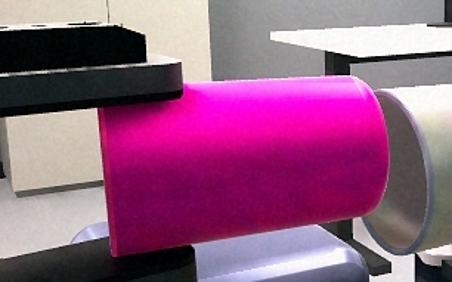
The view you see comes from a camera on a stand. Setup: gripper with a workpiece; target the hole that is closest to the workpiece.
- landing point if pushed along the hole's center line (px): x=383, y=142
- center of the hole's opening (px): x=385, y=172
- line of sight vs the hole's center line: 62 deg
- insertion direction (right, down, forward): [0.87, -0.11, 0.48]
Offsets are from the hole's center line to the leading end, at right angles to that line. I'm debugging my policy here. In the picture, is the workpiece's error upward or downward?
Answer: Upward
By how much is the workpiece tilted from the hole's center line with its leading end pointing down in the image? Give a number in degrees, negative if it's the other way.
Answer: +2
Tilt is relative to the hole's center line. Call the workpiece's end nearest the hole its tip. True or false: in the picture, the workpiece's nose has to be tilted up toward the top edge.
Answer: True
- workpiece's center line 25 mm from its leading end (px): x=253, y=156
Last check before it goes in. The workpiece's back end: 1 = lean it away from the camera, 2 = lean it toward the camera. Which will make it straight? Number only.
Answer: 2
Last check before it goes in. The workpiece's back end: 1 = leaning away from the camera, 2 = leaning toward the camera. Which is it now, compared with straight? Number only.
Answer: 1
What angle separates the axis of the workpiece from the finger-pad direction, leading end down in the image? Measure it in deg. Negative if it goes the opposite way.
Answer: 0
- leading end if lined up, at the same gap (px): x=372, y=175
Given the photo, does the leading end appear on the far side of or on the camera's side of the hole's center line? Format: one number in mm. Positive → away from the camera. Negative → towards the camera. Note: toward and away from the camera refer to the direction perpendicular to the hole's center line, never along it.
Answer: -1
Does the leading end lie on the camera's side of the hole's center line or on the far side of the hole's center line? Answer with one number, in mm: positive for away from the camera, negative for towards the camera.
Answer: -1
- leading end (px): x=370, y=144
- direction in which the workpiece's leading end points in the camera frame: [0.94, -0.09, 0.33]
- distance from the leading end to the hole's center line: 7 mm
